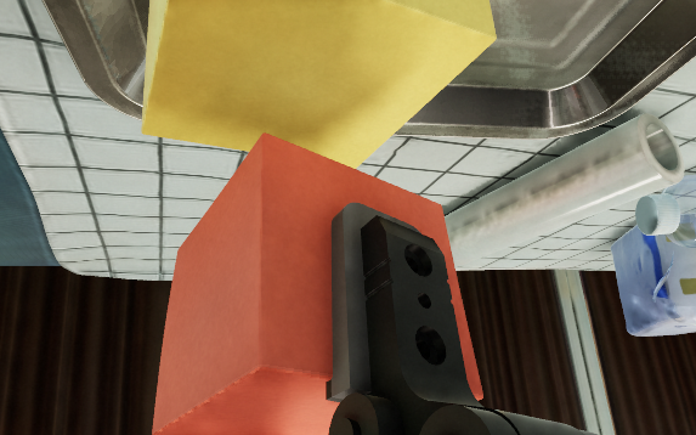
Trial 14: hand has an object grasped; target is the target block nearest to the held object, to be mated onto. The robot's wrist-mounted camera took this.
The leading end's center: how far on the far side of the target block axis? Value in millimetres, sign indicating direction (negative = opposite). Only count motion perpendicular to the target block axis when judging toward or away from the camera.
+12
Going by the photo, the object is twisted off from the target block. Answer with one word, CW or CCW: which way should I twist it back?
CCW
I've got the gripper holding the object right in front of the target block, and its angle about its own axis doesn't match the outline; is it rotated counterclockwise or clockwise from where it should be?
It's rotated 9° clockwise from where it should be.
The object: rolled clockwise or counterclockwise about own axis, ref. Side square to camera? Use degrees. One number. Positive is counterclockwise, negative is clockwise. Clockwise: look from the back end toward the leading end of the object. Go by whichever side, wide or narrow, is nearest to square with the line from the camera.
-32
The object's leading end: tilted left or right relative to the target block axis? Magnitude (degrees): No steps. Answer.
right, 1°
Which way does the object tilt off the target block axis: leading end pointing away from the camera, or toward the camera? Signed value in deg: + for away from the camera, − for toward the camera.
+15
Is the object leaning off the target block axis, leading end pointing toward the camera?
no
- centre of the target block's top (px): [299, 92]
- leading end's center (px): [305, 227]
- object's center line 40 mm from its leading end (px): [310, 382]
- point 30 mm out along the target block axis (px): [304, 202]
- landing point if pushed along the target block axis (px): [300, 118]
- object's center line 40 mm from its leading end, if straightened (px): [313, 389]
